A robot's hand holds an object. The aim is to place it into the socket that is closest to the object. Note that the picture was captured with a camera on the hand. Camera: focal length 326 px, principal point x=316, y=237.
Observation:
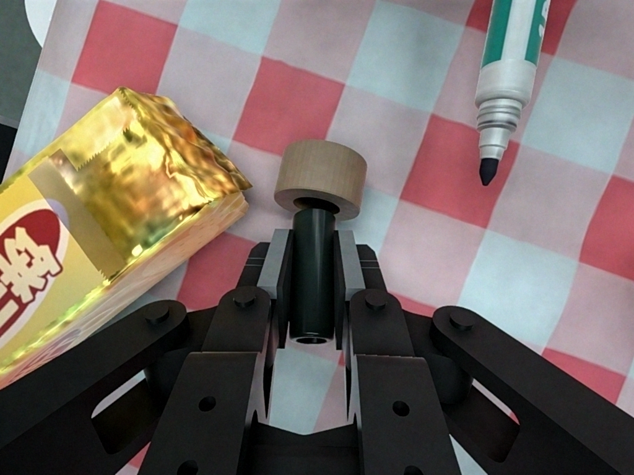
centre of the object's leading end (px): x=314, y=219
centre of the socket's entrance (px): x=316, y=206
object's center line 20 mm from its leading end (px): x=313, y=269
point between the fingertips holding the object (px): x=312, y=262
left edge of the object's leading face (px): x=292, y=218
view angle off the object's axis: 58°
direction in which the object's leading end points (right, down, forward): [0.02, -0.88, 0.48]
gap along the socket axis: 0.005 m
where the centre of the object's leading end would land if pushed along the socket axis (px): x=316, y=206
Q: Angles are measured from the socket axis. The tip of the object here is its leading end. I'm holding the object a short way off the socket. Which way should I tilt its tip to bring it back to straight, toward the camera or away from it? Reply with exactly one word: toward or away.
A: toward
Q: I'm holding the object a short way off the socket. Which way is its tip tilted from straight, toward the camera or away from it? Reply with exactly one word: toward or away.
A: away
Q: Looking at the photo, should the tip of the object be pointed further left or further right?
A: It should be pointed further right.
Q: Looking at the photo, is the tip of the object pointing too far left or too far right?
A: It's pointing too far left.
